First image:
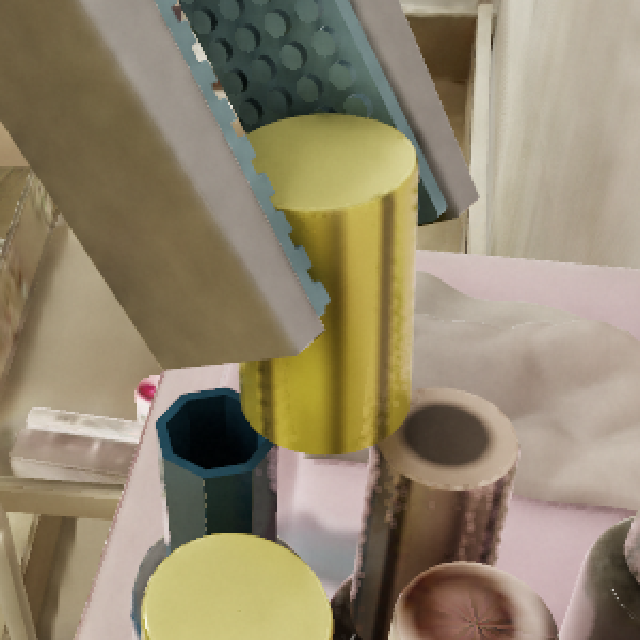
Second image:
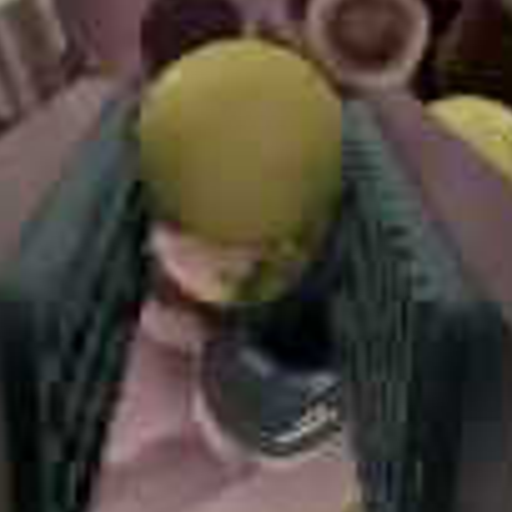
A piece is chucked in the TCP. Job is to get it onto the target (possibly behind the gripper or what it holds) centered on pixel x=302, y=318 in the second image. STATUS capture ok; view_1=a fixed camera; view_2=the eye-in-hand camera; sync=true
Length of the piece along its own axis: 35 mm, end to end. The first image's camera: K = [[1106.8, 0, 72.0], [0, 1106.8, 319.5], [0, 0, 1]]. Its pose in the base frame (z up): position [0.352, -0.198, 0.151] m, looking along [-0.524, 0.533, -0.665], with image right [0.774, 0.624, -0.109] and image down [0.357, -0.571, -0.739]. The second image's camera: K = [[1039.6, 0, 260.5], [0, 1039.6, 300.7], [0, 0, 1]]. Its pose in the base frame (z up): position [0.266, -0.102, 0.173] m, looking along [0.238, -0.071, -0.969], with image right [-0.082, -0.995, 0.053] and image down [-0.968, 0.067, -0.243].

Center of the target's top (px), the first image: (215, 430)
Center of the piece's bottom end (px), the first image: (324, 397)
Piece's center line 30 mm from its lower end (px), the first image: (318, 197)
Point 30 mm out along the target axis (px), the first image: (209, 253)
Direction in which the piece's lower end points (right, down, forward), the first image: [0.16, 0.78, 0.61]
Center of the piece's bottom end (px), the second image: (237, 226)
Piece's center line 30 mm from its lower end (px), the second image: (241, 156)
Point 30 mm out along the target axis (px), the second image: (329, 253)
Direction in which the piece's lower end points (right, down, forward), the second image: [-0.04, 0.16, 0.99]
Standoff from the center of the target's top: 5.8 mm
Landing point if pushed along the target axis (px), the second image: (236, 240)
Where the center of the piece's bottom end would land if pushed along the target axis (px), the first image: (322, 428)
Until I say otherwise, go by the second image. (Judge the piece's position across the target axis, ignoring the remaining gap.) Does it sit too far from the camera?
Yes.
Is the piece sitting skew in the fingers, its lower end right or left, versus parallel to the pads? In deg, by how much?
Left, 1°
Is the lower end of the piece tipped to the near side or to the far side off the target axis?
Far side
